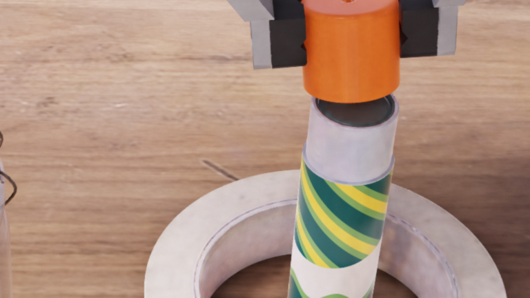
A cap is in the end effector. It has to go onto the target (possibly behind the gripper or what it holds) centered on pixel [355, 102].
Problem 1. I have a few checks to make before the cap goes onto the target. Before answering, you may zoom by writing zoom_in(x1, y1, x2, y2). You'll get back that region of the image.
zoom_in(230, 0, 430, 200)
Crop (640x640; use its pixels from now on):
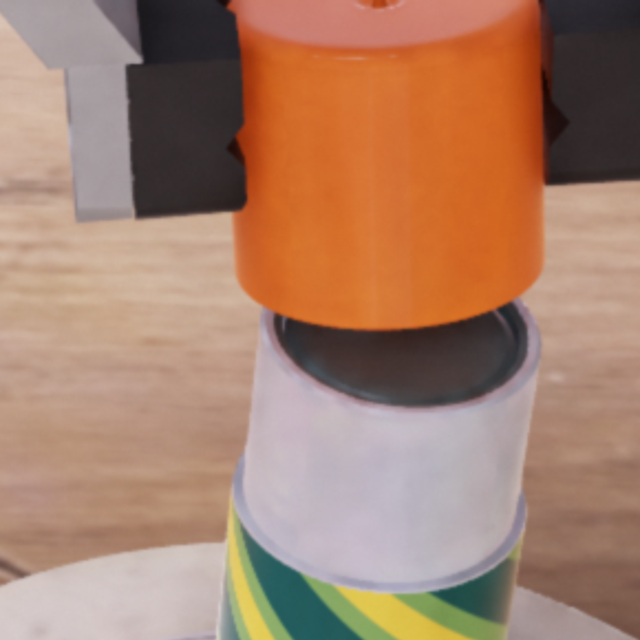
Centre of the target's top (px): [401, 327]
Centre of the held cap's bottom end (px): [389, 263]
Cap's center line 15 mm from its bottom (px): [383, 100]
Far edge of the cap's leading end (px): [402, 200]
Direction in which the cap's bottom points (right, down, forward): [0.07, 0.89, 0.46]
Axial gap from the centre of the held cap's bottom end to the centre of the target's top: 6 mm
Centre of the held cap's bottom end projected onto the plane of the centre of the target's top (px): [382, 317]
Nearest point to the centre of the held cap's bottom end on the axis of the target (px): [408, 273]
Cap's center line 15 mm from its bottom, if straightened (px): [408, 117]
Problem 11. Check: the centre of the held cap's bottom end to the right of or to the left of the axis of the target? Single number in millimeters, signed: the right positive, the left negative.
-2
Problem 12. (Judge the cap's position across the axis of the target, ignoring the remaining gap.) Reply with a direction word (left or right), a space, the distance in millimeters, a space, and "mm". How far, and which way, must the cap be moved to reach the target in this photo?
right 2 mm
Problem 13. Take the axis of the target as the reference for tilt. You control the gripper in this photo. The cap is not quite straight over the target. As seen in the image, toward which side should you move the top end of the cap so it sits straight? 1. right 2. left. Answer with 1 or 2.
1
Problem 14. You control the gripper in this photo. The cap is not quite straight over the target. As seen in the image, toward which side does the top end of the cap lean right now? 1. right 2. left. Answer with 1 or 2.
2
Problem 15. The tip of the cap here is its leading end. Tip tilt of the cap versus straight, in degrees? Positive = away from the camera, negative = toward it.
-11°
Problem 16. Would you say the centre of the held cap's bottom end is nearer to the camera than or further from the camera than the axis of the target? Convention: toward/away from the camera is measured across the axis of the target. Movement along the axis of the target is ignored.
Further
